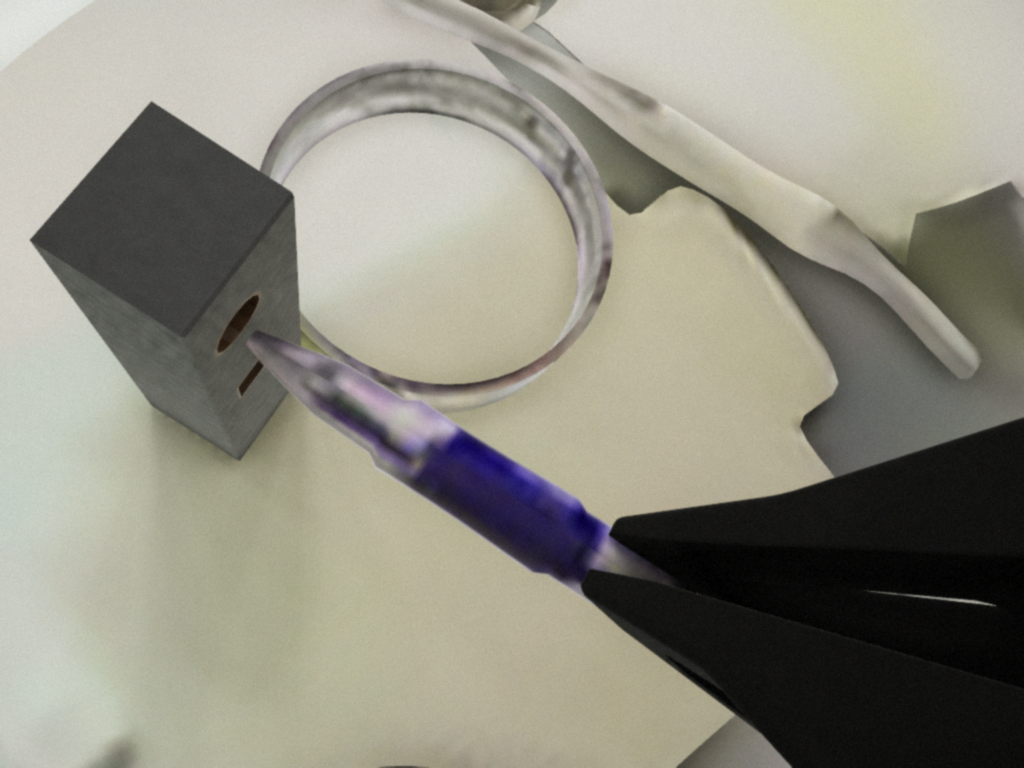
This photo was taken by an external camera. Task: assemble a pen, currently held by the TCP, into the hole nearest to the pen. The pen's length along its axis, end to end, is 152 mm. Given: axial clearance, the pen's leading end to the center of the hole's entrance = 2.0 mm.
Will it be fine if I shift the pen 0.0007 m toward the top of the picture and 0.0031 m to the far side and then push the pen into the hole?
No. That move goes the wrong way. Move the pen 0.0007 m toward the top of the picture and 0.0031 m to the near side. Then push it straight in.
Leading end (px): [251, 337]
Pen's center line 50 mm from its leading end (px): [530, 517]
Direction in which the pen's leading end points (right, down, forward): [-0.84, -0.54, -0.04]
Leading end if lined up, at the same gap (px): [250, 331]
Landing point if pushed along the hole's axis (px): [239, 330]
